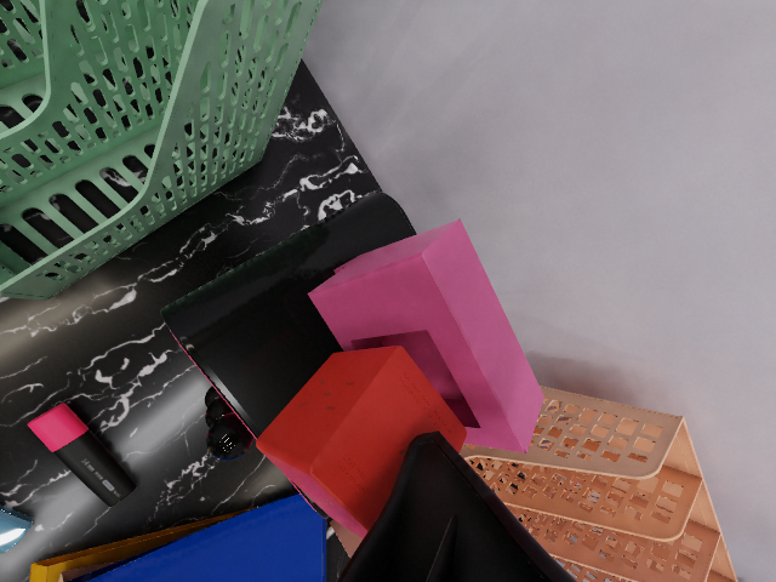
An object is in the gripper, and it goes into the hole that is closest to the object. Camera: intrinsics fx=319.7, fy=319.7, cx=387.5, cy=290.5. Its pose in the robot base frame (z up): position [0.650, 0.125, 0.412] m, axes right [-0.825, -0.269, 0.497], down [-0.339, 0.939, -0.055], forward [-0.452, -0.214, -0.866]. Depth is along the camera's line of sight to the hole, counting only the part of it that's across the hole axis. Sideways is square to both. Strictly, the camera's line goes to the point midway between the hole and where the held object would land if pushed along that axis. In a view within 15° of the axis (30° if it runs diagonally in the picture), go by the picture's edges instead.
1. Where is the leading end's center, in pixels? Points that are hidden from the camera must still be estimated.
(396, 387)
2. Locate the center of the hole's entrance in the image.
(410, 381)
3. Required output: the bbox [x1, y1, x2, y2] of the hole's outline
[350, 329, 481, 428]
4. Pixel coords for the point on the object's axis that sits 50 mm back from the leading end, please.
(337, 477)
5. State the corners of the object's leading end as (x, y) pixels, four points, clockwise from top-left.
(335, 351), (401, 343), (468, 431), (393, 419)
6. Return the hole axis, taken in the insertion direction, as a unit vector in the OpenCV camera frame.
[0.55, -0.50, 0.67]
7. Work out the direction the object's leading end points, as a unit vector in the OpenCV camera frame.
[0.53, -0.60, 0.60]
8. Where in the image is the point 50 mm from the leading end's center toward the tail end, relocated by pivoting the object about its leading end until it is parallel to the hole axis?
(334, 470)
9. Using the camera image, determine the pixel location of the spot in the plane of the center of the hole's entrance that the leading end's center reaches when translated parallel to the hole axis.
(405, 376)
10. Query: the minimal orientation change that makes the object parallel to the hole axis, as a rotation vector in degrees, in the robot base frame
[4, -1, -6]
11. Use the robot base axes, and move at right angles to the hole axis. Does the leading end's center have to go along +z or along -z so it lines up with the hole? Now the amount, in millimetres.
+z, 2.1 mm
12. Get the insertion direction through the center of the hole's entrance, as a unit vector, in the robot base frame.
[-0.59, -0.76, -0.28]
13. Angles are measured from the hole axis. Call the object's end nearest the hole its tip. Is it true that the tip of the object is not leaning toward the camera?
No
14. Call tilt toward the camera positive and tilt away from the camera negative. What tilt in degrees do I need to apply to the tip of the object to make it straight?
-6.5°
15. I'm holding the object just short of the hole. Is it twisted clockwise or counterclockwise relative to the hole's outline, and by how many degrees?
Counterclockwise, 3.0 degrees.
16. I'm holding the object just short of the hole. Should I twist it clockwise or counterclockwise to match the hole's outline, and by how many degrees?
Clockwise, 3.0 degrees.
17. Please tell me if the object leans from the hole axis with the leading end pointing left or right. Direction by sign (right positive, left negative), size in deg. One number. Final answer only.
-3.2
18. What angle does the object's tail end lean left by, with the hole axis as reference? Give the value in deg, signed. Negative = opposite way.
-3.2
